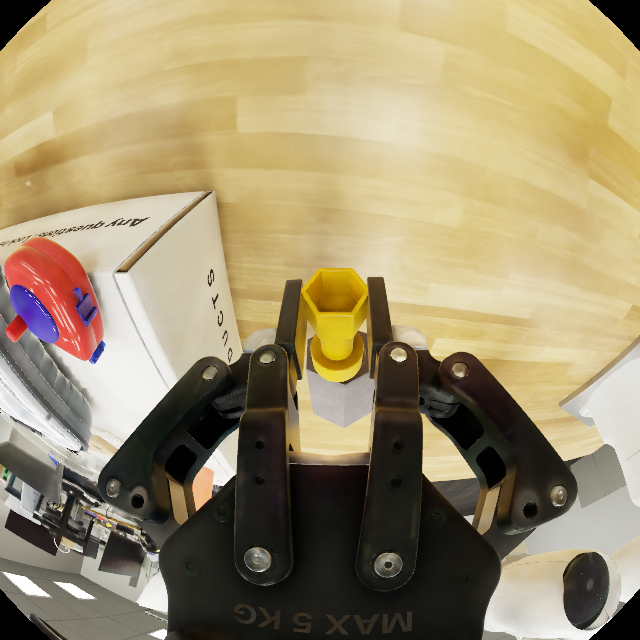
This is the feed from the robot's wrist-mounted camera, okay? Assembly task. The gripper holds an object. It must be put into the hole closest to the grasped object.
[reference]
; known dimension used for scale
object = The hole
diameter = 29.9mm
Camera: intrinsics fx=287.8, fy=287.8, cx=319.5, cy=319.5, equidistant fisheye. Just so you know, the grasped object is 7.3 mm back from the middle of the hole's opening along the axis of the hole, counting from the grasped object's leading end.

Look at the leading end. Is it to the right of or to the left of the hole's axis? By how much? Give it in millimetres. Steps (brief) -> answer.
Leading end at (337, 359), hole at (342, 351)
Gap along the axis ≈ 7.3 mm
Pushed straight in, it lands at (337, 367)
Its miss has a component of 5.1 px to the left
Scale that way ≈ 1.61 px/mm
Offset = 5.1 / 1.61 = 3.2 mm
Answer: 3.2 mm left
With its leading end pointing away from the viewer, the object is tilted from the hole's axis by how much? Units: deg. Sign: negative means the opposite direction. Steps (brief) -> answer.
If it were straight, the object would be seen about 40° from end-on
It's seen about 25° from end-on
Its tail end leans 40 - 25 = 15° toward the viewer, so its leading end points away from the viewer
Answer: 15
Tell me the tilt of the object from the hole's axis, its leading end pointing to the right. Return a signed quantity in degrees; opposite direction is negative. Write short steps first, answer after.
Leading end at (337, 359)
50 mm back along its center line: (336, 311)
If it were straight, that would be at (335, 290)
The difference has a component of 0.8 px to the right
At about 2.2 px/mm, that's 0.8 / 2.2 = 0.4 mm
Its tail end leans asin(0.4 / 50) = 0° that way
Answer: 0
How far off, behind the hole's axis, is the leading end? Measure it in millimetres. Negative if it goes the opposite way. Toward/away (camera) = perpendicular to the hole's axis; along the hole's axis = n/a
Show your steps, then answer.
Leading end at (337, 359), hole at (342, 351)
Gap along the axis ≈ 7.3 mm
Pushed straight in, it lands at (337, 367)
Its miss has a component of 15.3 px toward the viewer
Scale that way ≈ 1.22 px/mm
Offset = 15.3 / 1.22 = 12.5 mm
Answer: -12.5
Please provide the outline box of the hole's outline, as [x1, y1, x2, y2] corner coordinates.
[318, 335, 365, 370]
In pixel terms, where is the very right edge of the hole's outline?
(365, 351)
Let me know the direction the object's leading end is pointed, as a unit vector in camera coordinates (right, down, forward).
[0.06, 0.54, 0.84]
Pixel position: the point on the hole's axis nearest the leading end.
(342, 344)
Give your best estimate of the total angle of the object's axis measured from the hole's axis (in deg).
16
